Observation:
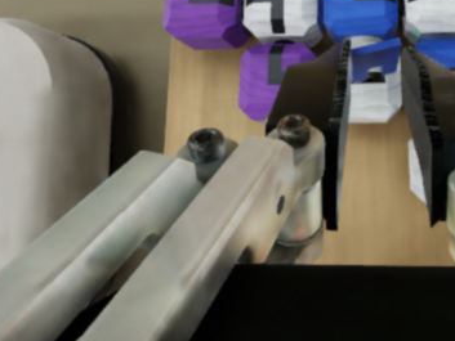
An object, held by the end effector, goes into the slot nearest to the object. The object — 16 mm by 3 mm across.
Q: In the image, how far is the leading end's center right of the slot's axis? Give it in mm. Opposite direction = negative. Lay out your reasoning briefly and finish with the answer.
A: Leading end at (373, 76), slot at (361, 77)
Gap along the axis ≈ 3.7 mm
Pushed straight in, it lands at (373, 78)
Its miss has a component of 11.7 px right
Scale that way ≈ 2.76 px/mm
Offset = 11.7 / 2.76 = 4.2 mm
Answer: 4.2
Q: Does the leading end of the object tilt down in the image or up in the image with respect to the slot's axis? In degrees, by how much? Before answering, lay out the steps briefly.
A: Leading end at (373, 76)
20 mm back along its center line: (375, 50)
If it were straight, that would be at (372, 64)
The difference has a component of 14.5 px up in the image
At about 3.13 px/mm, that's 14.5 / 3.13 = 4.6 mm
Its top leans asin(4.6 / 20) = 13° that way, so its leading end points down in the image
Answer: Down, 13 degrees
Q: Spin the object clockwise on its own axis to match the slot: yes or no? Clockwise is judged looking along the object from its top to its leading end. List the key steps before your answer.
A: Across its leading end, its midline runs from (352, 82) to (393, 71)
Matched to the slot, that would run from (352, 76) to (394, 76)
So it's rolled about 16° counterclockwise
Answer: Yes
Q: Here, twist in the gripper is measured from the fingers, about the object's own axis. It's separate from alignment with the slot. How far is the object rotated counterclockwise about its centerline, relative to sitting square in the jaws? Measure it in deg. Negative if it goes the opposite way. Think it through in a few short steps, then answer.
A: Across its leading end, its midline runs from (352, 82) to (393, 71)
Square in the fingers, that would run from (352, 76) to (394, 77)
So it's rolled about 18° counterclockwise
Answer: 18
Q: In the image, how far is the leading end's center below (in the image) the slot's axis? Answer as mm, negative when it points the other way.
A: 0.6
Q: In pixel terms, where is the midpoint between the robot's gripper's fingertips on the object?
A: (374, 54)
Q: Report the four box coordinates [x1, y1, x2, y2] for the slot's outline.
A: [338, 71, 384, 82]
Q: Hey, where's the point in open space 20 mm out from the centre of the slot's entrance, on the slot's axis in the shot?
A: (359, 65)
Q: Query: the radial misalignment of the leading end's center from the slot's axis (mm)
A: 4.3 mm
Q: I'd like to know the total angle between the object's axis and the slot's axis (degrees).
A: 14 degrees
